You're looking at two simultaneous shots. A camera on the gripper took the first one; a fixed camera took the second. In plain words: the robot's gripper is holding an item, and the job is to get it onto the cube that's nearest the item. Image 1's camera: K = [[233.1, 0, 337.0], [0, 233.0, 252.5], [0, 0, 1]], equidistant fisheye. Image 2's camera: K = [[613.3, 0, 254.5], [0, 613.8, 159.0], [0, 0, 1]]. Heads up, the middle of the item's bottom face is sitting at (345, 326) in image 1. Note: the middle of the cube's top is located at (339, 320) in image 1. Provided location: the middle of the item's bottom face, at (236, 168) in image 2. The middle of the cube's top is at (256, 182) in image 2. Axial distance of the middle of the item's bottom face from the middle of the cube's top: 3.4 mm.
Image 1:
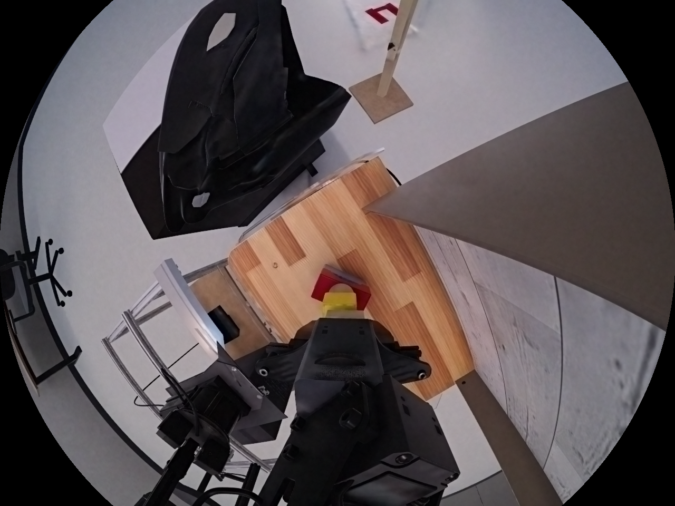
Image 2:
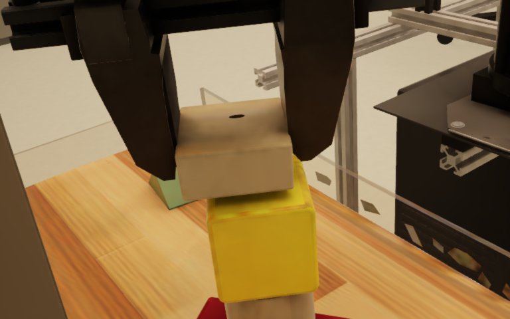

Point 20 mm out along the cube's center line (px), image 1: (337, 332)
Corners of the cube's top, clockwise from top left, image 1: (322, 304), (356, 304), (355, 335), (322, 334)
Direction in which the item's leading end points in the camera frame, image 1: [0.04, -0.15, 0.99]
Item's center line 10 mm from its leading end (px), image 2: (232, 137)
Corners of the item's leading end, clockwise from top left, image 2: (186, 149), (283, 138), (294, 190), (182, 202)
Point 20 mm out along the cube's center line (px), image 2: (249, 117)
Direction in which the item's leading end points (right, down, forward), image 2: [0.10, 0.87, 0.49]
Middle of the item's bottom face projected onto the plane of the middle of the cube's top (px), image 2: (238, 178)
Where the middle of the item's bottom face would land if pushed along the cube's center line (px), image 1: (345, 324)
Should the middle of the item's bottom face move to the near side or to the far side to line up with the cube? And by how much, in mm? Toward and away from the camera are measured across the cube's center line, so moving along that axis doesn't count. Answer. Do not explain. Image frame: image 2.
3.4 mm to the near side
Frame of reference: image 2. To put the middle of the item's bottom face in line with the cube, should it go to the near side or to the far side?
Near side
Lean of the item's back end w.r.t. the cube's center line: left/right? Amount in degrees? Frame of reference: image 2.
0°
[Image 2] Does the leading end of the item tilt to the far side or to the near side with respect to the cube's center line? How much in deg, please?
1° to the far side
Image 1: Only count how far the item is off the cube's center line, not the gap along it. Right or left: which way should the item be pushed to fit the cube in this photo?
It should be pushed to the left.
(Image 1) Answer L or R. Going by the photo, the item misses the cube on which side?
R
